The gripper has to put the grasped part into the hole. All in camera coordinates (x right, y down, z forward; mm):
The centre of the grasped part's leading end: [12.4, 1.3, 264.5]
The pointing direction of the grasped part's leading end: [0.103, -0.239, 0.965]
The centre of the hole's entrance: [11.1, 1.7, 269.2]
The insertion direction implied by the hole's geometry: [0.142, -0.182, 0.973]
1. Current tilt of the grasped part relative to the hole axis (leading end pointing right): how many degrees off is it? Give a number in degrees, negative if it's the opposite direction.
-2

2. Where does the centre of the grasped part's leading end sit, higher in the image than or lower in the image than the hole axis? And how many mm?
higher, 1.3 mm

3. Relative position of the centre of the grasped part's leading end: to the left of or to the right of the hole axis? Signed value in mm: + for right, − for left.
2.0

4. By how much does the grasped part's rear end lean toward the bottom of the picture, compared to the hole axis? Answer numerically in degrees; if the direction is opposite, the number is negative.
3
